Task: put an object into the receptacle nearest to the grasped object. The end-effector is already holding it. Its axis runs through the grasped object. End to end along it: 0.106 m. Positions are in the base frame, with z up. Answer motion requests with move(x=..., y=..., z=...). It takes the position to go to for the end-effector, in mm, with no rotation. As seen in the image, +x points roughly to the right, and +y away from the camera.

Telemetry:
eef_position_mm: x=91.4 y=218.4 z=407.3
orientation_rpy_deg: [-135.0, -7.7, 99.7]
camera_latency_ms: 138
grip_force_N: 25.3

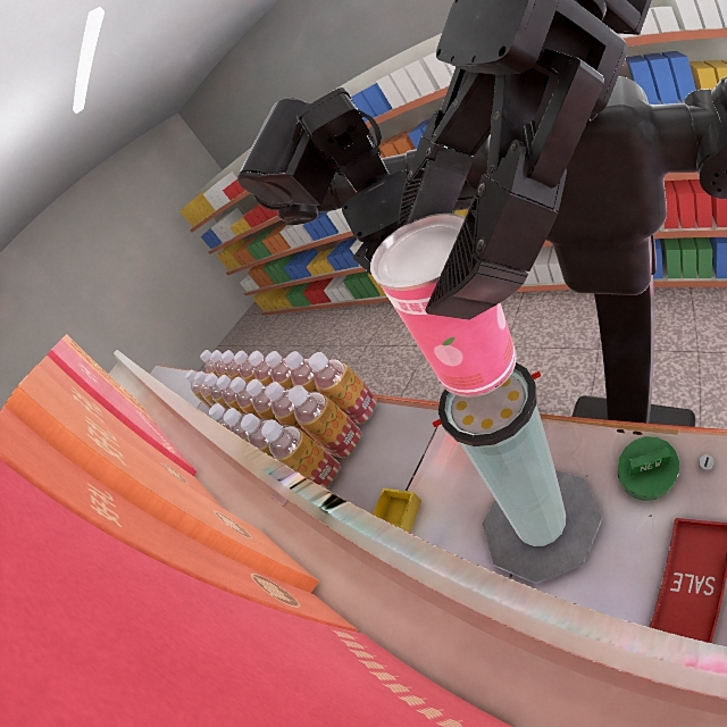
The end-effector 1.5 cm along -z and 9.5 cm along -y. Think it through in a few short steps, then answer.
Now at x=91.4 y=218.4 z=407.3
Move by x=0.0 y=-95.0 z=-15.0
x: 91.4 + 0.0 = 91.4
y: 218.4 - 95.0 = 123.4
z: 407.3 - 15.0 = 392.3
So: move(x=91.4, y=123.4, z=392.3)
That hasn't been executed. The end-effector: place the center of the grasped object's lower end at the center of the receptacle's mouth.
move(x=87.9, y=207.6, z=378.4)
